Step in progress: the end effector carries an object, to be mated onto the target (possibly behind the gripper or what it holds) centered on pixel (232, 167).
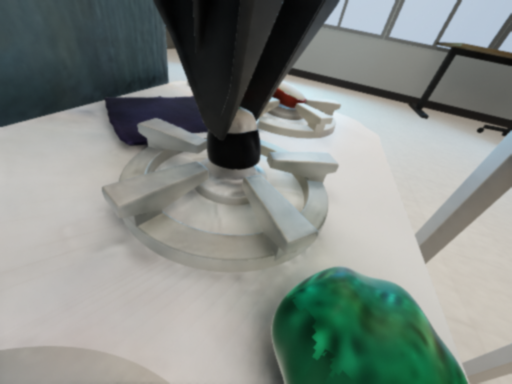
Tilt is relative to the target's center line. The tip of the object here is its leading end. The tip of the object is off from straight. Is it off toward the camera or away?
toward

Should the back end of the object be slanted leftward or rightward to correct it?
It should be slanted rightward.

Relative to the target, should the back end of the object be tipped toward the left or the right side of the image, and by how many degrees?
Toward the right side, 6 degrees

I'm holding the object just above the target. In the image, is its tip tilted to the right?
Yes

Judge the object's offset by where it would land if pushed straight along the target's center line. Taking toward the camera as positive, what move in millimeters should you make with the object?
-6.3 mm

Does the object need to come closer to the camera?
No.

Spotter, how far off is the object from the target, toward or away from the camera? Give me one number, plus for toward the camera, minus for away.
+6.3 mm
